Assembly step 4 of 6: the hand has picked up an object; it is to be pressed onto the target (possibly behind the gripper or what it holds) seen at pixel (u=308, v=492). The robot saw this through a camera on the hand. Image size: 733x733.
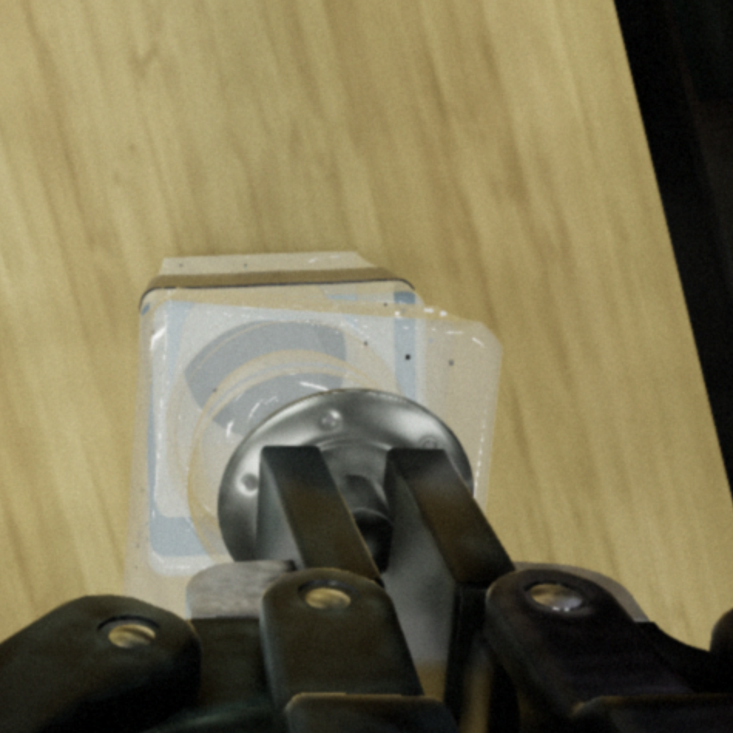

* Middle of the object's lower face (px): [345, 501]
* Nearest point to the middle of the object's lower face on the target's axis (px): [311, 504]
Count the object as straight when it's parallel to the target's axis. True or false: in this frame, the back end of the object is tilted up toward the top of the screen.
False
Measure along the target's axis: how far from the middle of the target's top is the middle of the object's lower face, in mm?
Can't tell exactly from nearly end-on: probably 4 to 23 mm. A look from the side would help.
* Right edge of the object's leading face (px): [472, 498]
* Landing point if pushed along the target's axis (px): [340, 489]
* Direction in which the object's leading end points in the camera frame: [-0.02, -0.41, 0.91]
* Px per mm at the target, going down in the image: 7.6
